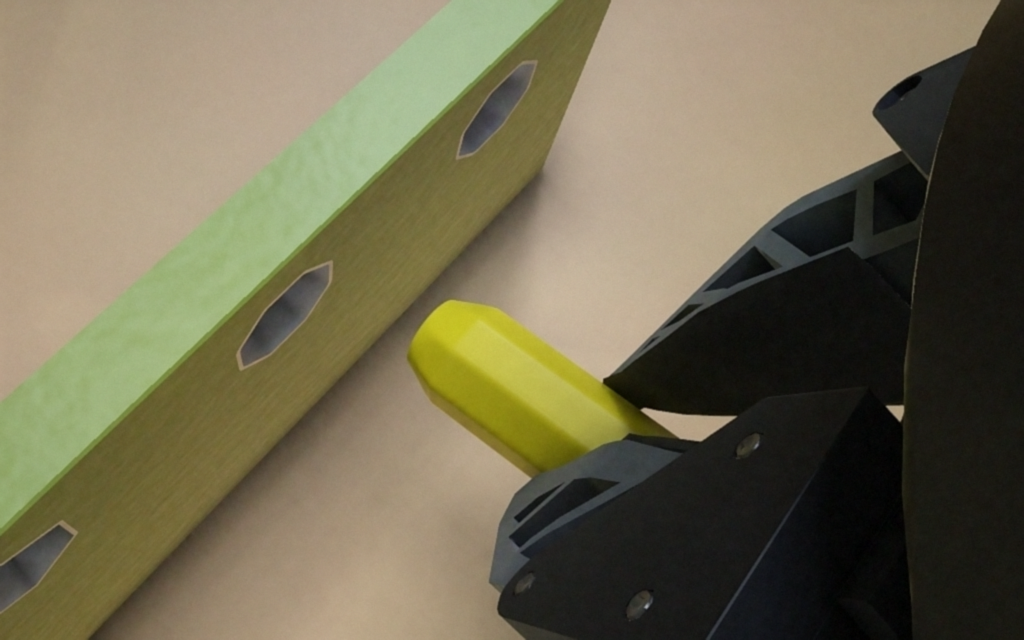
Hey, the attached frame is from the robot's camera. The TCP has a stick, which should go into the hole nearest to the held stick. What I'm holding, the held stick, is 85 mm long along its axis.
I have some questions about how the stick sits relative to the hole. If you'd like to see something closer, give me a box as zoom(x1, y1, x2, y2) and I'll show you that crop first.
zoom(180, 0, 770, 590)
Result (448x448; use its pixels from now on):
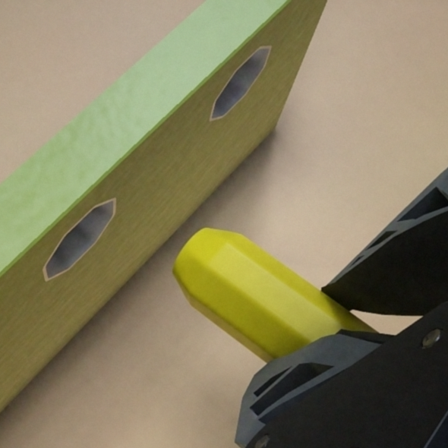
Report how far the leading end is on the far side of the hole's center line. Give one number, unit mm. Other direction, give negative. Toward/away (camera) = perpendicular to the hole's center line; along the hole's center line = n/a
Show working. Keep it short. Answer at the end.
Leading end at (190, 251), hole at (80, 239)
Gap along the axis ≈ 22.7 mm
Pushed straight in, it lands at (110, 183)
Its miss has a component of 14.2 px closer to the camera
Scale that way ≈ 1.23 px/mm
Offset = 14.2 / 1.23 = 11.5 mm
Answer: -11.5
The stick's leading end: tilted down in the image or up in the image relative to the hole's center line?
Down
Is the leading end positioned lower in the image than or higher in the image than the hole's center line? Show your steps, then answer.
Leading end at (190, 251), hole at (80, 239)
Gap along the axis ≈ 22.7 mm
Pushed straight in, it lands at (110, 183)
Its miss has a component of 61.9 px up in the image
Scale that way ≈ 4.54 px/mm
Offset = 61.9 / 4.54 = 13.6 mm
Answer: Higher
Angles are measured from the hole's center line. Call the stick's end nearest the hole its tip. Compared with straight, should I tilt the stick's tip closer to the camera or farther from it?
Closer to the camera.
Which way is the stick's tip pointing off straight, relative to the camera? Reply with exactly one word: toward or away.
away
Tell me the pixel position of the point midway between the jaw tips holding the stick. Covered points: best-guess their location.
(304, 345)
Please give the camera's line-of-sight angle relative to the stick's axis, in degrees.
72°
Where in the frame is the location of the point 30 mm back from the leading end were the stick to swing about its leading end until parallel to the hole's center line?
(299, 343)
